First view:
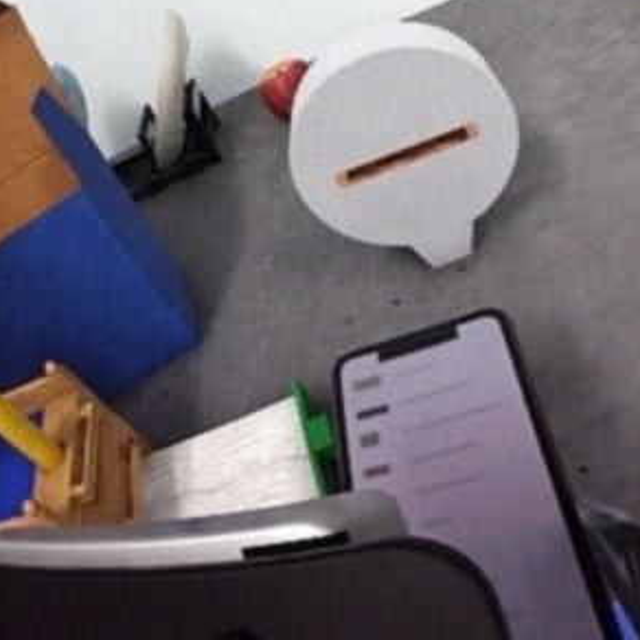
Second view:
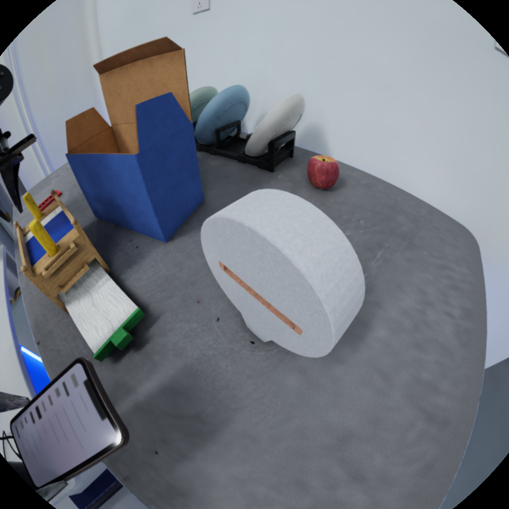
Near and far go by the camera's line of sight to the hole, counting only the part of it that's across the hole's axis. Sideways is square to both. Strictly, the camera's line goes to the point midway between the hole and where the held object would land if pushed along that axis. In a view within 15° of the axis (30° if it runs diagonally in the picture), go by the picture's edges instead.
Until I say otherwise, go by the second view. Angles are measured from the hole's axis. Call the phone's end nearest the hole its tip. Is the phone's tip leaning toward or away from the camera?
It's leaning toward the camera.
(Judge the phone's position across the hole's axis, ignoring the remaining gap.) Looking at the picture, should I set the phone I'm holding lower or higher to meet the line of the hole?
lower
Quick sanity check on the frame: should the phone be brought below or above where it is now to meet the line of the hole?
Below
